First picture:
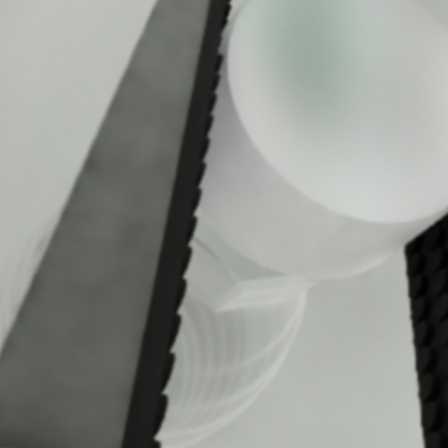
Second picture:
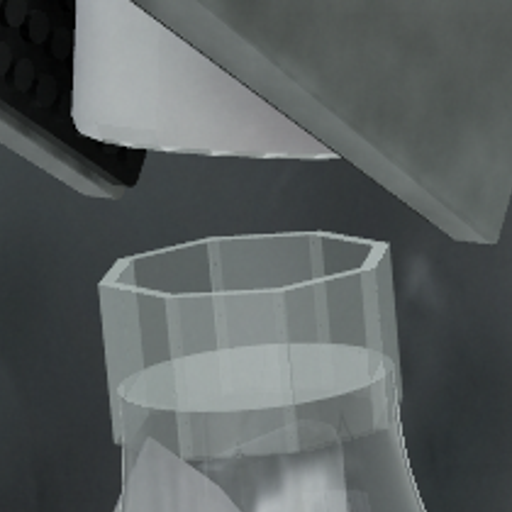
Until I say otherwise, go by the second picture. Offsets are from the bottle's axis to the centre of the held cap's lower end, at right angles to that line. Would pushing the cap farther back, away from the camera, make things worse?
Yes
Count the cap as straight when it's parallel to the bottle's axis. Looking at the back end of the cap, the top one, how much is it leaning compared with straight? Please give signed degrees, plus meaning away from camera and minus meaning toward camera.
+6°
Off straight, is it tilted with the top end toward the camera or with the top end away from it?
Top away
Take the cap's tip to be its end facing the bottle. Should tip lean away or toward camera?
away
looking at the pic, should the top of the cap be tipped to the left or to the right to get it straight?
left
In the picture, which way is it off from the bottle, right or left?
right
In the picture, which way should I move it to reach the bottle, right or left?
left
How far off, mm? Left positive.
-1.5 mm
